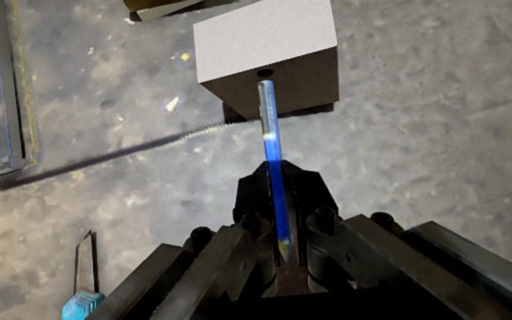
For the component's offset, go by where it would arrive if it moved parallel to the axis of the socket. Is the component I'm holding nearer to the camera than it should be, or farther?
It's nearer than it should be.
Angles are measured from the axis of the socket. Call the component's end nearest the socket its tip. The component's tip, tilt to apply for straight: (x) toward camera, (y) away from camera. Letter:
y
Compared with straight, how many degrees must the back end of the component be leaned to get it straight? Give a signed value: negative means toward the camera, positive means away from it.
-9°
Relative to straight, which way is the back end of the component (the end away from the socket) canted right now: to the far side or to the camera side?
Far side
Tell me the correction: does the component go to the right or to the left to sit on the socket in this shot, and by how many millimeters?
To the right, 0.9 millimeters
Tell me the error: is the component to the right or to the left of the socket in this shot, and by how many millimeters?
To the left, 0.9 millimeters
